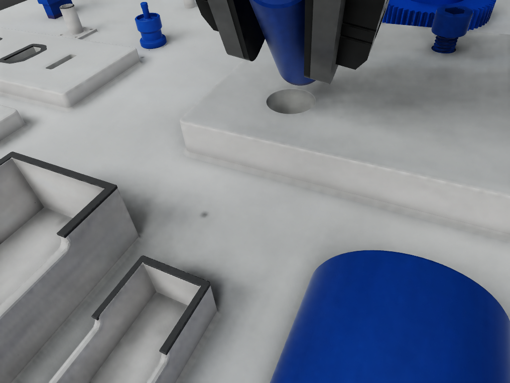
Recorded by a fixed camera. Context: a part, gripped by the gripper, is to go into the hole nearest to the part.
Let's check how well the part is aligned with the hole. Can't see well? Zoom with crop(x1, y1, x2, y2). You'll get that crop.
crop(200, 0, 370, 170)
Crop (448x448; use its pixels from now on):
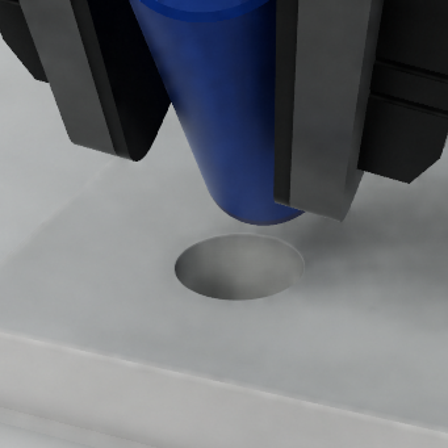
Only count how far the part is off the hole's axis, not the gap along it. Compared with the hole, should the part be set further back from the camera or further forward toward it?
Further forward
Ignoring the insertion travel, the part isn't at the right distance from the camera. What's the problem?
It's too far from the camera.
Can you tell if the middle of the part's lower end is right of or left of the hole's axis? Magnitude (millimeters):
Right, 4 mm
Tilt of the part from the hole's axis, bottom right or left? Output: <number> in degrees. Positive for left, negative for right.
-6
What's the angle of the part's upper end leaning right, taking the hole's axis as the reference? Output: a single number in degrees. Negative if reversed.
-6
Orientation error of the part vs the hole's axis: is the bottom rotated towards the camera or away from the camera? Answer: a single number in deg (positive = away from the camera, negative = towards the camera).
+44
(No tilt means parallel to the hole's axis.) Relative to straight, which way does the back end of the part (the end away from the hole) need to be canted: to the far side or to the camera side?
Far side
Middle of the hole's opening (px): (239, 264)
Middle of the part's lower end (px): (268, 162)
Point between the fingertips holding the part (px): (239, 57)
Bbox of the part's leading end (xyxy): [203, 97, 334, 226]
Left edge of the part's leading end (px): (203, 166)
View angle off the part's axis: 22 deg
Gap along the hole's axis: 13 mm
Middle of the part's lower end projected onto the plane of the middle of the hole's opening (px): (266, 256)
